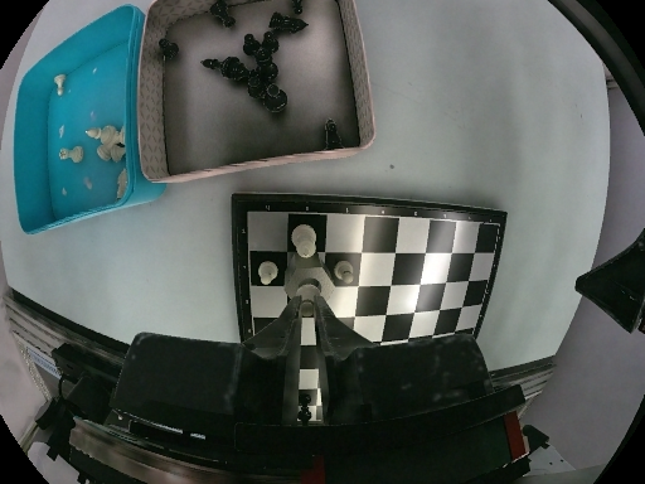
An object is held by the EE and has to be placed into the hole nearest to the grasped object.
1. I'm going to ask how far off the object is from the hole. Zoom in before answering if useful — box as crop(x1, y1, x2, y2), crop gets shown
crop(250, 220, 380, 350)
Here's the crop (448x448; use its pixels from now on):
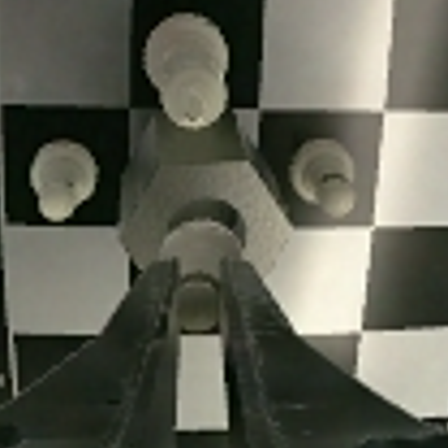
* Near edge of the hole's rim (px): [200, 198]
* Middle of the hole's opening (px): [206, 235]
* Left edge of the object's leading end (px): [160, 264]
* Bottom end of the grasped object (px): [202, 259]
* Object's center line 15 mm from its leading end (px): [198, 293]
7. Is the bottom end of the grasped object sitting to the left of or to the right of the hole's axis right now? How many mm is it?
2 mm left
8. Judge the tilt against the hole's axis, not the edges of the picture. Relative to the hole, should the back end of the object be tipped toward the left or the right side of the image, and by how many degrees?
Toward the right side, 6 degrees
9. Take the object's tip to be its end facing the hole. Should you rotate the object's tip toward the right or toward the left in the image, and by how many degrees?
Toward the left, 6°
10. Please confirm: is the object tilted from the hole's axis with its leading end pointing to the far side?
Yes
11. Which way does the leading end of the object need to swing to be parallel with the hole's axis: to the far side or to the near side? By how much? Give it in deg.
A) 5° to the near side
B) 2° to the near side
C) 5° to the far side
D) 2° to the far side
A
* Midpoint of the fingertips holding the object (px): [196, 255]
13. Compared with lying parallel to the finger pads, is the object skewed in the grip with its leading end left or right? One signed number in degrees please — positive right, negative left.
3
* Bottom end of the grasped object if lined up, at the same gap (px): [213, 275]
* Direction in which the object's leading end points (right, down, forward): [0.00, -0.17, 0.98]
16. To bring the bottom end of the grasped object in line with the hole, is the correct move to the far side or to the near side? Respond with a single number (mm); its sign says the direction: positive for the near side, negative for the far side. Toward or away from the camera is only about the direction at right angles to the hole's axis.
-4
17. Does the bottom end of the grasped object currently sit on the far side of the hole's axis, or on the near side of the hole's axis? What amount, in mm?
4 mm to the near side
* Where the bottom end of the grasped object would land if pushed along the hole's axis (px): [196, 221]
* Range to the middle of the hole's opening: 17.9 cm
